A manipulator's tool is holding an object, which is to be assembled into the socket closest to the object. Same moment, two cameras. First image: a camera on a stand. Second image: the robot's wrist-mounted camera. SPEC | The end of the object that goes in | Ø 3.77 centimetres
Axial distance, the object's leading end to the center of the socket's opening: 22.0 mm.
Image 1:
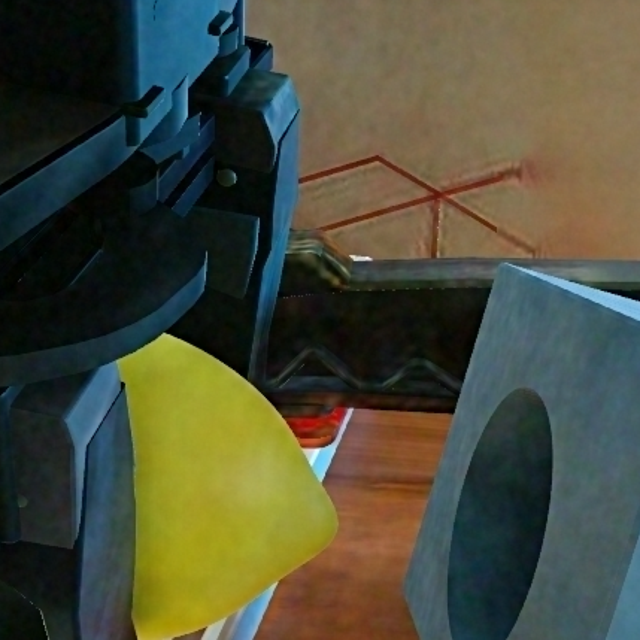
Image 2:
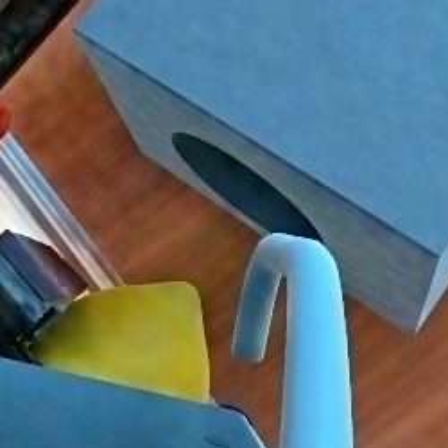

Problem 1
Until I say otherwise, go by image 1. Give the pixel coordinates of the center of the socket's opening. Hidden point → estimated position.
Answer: (494, 521)

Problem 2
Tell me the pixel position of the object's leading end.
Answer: (336, 529)

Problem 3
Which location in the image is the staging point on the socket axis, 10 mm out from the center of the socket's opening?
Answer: (428, 506)

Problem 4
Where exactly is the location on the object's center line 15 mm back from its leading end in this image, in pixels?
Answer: (227, 505)

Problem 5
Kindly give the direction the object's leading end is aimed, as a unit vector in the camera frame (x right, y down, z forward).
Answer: [0.94, 0.26, 0.24]

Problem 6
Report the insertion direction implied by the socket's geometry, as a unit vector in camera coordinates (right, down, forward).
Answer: [0.94, 0.25, 0.25]

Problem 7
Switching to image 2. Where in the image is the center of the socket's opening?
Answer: (244, 192)

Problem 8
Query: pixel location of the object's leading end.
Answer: (192, 285)

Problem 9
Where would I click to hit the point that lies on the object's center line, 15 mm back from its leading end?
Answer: (148, 342)

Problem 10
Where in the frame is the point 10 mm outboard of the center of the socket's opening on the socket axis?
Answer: (216, 229)

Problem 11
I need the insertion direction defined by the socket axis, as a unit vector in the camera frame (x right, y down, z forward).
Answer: [0.63, -0.75, 0.22]

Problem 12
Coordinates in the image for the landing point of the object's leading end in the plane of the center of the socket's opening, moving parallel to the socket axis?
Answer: (253, 204)

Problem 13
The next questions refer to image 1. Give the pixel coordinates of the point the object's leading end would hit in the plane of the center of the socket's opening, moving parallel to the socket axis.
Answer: (486, 561)

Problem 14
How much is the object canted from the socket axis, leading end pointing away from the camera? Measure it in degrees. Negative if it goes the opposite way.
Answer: 0

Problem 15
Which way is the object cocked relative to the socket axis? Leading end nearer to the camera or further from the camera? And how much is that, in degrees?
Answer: 0 deg

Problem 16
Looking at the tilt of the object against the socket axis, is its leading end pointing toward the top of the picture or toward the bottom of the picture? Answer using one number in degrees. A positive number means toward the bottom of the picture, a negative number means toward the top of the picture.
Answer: 1

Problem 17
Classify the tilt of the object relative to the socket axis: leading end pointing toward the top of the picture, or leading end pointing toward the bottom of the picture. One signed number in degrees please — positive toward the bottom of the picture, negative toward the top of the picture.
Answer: 1

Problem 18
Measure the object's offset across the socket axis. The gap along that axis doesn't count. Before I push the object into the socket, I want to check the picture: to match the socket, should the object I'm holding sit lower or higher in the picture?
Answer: higher

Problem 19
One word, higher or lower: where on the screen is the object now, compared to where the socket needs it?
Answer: lower
